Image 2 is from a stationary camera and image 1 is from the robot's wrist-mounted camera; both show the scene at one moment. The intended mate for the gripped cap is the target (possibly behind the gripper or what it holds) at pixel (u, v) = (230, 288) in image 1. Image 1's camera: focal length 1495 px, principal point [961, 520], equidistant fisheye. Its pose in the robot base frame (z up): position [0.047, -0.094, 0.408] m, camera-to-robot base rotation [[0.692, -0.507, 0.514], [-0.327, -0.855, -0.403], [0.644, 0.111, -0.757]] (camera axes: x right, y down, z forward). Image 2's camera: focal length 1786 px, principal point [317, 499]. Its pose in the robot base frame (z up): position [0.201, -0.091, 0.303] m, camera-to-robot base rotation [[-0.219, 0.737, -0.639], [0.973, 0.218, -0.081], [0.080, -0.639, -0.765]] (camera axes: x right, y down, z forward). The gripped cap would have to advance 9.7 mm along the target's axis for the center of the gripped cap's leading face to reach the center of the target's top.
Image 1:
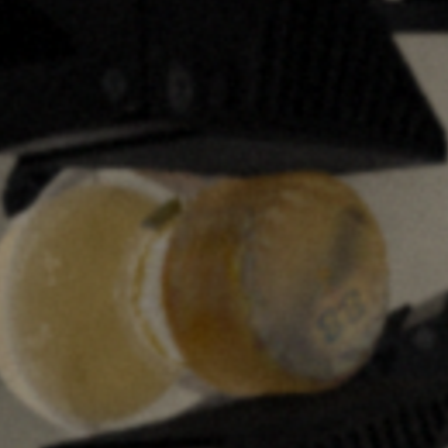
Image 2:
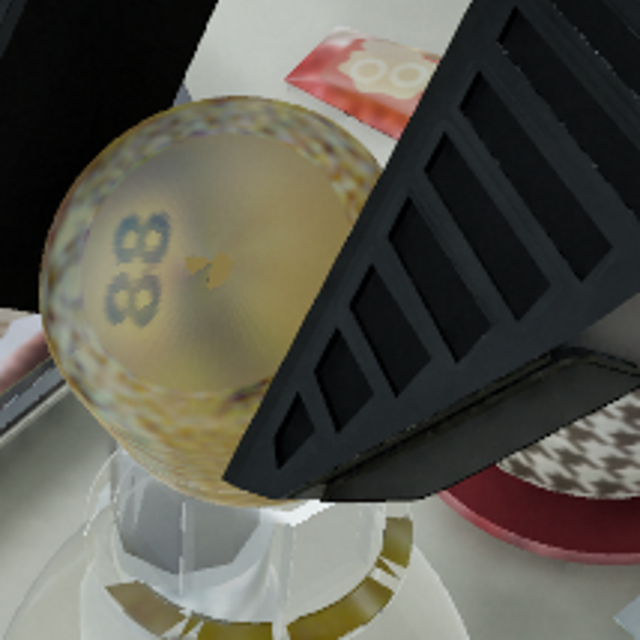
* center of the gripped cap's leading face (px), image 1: [241, 287]
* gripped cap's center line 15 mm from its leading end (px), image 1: [312, 280]
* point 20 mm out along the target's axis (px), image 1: [260, 284]
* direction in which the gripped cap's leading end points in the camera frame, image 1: [-0.93, -0.04, 0.36]
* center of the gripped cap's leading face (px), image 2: [265, 338]
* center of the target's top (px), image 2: [257, 416]
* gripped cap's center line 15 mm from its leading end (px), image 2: [219, 269]
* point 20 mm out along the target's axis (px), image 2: [270, 251]
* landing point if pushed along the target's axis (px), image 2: [259, 414]
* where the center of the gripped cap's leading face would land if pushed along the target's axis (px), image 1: [228, 289]

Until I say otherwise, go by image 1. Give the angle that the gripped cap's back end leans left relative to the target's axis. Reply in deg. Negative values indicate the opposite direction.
-29

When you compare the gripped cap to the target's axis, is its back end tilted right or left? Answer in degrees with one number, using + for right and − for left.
+29
